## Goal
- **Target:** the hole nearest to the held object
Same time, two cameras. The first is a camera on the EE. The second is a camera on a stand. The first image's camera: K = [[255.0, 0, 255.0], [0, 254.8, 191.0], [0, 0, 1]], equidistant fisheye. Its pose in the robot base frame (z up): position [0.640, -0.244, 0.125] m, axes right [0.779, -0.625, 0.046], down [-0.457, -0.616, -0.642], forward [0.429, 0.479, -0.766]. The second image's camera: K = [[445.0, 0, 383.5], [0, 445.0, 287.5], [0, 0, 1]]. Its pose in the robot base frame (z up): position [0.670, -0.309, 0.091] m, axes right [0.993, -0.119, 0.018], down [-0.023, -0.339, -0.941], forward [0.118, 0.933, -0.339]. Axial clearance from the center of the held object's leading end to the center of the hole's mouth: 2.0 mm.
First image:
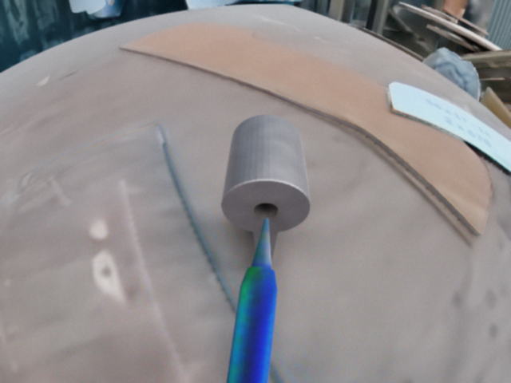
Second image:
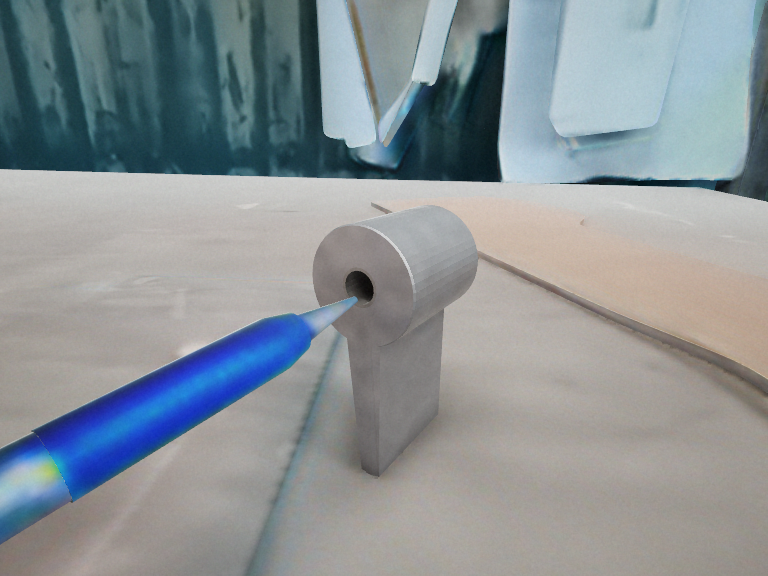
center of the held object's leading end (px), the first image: (266, 219)
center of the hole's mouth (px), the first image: (266, 210)
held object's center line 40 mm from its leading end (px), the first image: (252, 339)
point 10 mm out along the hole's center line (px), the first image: (265, 236)
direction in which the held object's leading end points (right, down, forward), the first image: [0.11, -0.82, 0.56]
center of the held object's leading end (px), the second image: (355, 299)
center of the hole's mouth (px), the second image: (359, 287)
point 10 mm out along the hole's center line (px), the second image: (331, 300)
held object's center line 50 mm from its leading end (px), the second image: (144, 415)
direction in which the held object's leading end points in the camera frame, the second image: [0.62, -0.35, 0.71]
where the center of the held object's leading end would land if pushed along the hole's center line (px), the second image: (360, 297)
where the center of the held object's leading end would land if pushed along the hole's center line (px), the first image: (266, 214)
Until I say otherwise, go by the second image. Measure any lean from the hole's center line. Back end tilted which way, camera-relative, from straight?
Away from the camera.
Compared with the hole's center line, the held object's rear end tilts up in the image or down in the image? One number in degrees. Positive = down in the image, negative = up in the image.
3
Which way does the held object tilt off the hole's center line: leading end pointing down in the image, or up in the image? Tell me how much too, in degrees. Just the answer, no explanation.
up, 3°
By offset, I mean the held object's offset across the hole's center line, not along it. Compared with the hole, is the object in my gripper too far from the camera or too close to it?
It's too far from the camera.
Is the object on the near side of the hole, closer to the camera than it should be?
No
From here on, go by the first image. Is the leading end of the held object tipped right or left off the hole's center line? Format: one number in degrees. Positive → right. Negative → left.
5
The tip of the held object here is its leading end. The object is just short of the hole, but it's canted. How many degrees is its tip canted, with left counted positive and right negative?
-5°
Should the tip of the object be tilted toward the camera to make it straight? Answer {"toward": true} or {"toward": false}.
{"toward": false}
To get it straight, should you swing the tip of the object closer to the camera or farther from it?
farther
